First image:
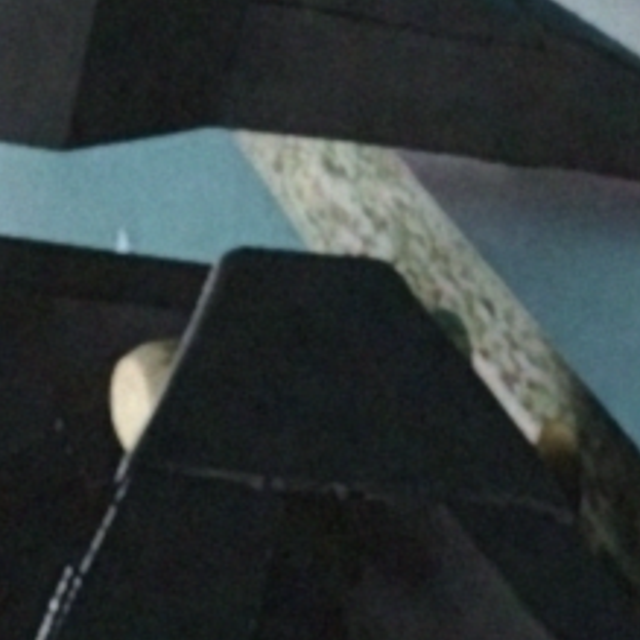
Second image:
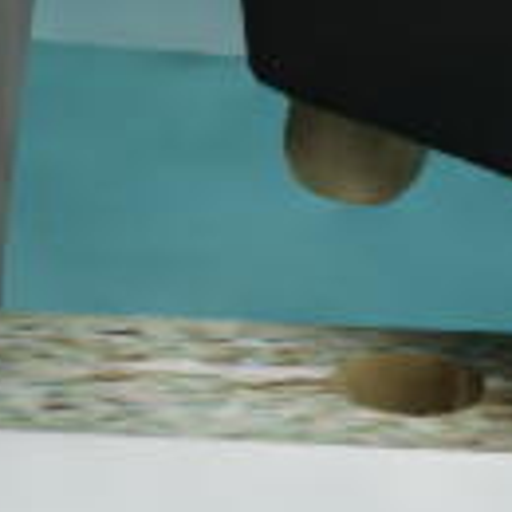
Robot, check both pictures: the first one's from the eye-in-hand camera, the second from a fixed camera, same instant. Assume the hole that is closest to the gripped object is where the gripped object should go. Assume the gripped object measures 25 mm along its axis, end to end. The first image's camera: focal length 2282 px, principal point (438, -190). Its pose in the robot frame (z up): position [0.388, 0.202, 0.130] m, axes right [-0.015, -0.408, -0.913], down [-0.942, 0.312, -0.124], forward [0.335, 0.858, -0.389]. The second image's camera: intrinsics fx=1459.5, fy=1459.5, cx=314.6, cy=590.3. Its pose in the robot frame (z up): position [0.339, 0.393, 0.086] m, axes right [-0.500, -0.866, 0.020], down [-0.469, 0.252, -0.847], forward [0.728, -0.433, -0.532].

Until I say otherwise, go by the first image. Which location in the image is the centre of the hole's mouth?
(556, 475)

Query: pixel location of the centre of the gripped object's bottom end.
(454, 353)

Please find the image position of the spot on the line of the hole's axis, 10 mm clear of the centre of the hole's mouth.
(427, 474)

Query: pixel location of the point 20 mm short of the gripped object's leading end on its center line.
(194, 395)

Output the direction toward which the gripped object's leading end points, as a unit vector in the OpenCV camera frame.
[0.86, -0.02, 0.51]

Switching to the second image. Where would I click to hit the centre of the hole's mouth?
(407, 382)

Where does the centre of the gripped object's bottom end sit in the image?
(347, 184)

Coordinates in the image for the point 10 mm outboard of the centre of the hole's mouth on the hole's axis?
(418, 195)

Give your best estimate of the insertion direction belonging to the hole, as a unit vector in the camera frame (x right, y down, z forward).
[-0.02, 0.85, 0.53]

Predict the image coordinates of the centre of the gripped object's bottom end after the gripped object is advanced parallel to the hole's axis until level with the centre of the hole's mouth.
(342, 327)

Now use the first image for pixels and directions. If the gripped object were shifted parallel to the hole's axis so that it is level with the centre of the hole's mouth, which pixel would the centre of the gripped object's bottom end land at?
(558, 357)

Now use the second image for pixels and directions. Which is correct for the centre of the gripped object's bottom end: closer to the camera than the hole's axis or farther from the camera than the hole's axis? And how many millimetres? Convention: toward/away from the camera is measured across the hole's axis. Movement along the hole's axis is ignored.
Farther, 7 mm

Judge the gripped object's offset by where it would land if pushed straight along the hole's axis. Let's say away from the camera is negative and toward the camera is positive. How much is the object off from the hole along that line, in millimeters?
-7 mm

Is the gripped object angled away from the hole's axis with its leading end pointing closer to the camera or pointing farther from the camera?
Farther

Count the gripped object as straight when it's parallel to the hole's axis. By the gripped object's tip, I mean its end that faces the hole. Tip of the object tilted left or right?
Left

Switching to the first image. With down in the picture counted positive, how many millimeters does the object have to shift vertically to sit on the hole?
8 mm
